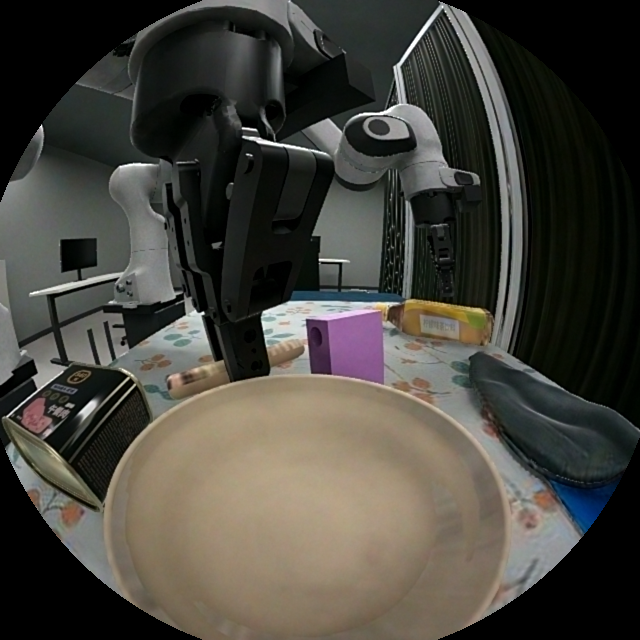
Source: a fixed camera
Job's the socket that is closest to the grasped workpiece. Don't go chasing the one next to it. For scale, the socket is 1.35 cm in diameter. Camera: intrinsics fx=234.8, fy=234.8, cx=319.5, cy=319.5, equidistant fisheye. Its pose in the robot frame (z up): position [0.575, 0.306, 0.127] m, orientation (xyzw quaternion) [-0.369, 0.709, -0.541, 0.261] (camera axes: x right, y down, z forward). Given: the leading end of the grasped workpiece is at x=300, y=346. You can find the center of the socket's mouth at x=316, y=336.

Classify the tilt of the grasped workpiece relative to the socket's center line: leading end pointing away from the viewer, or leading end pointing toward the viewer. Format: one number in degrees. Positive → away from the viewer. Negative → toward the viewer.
8.7
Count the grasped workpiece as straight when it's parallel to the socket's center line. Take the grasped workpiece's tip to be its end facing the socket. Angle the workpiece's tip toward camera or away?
toward
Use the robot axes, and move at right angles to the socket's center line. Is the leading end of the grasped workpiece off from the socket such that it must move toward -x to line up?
yes
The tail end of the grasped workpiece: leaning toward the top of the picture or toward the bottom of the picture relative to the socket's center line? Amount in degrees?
down, 4.6°
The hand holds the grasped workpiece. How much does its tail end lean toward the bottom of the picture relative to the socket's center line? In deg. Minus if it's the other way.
4.6
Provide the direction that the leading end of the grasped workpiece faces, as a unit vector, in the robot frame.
[0.17, -0.99, 0.01]
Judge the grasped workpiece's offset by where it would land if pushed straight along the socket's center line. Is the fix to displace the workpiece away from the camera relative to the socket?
No
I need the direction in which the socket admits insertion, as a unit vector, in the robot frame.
[0.00, -1.00, 0.00]
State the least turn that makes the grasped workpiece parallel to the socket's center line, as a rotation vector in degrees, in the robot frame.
[0, 0, -10]
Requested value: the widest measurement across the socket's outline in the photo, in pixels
21 px
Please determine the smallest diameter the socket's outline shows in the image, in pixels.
11 px
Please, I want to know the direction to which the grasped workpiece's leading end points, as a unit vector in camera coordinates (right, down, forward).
[0.70, -0.19, 0.69]
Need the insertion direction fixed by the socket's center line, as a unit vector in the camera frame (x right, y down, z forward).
[0.81, -0.14, 0.57]
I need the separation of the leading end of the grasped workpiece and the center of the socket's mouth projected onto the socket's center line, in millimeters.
9 mm
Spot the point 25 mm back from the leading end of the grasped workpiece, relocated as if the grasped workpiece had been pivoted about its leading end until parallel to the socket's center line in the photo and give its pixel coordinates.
x=265, y=354
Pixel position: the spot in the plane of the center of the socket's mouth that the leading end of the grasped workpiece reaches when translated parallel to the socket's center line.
x=311, y=343
